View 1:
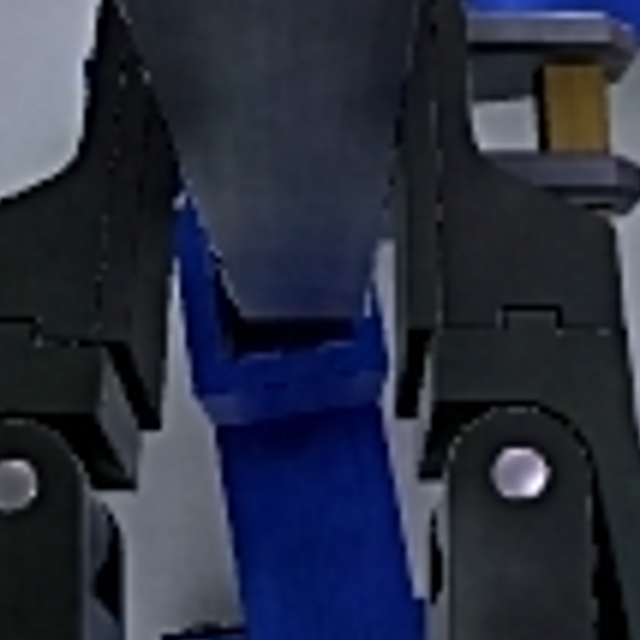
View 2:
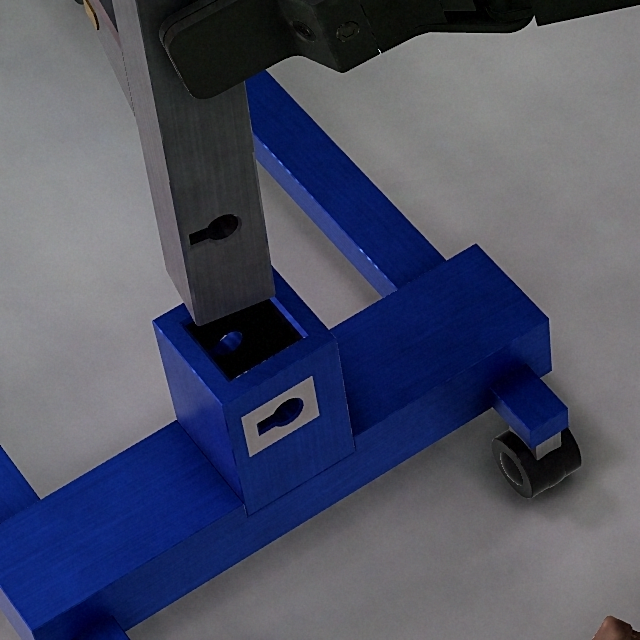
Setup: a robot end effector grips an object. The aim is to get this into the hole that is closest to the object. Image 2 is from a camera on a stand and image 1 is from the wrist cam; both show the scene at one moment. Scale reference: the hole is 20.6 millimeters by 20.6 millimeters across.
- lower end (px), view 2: [221, 283]
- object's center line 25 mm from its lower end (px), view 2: [208, 213]
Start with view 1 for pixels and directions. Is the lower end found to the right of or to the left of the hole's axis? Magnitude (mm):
4.4 mm right
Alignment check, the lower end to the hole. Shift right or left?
left
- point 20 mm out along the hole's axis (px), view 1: [272, 258]
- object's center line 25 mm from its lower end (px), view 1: [299, 216]
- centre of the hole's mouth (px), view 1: [277, 287]
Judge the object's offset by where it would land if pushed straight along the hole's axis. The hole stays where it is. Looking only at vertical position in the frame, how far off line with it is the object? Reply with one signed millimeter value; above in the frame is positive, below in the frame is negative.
+1.9 mm
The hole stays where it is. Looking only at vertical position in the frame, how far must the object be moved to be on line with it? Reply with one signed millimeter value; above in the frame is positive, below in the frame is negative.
-1.9 mm
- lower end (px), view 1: [303, 256]
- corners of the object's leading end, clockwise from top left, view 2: [165, 270], [243, 239], [277, 297], [197, 329]
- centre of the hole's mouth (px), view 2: [243, 329]
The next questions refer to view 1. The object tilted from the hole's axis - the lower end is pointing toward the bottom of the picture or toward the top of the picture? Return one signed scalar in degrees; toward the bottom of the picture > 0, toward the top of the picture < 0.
-1.5
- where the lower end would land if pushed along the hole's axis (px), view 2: [228, 319]
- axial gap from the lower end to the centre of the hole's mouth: 13.5 mm
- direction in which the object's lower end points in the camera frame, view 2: [0.08, 0.62, 0.78]
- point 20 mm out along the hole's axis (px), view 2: [232, 275]
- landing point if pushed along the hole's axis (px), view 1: [304, 276]
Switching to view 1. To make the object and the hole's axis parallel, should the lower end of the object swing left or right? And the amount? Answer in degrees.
0.3 degrees left
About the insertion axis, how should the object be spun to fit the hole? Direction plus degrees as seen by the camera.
CCW 9.2°
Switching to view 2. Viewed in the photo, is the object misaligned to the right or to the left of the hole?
Left
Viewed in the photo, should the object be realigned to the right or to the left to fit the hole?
Right
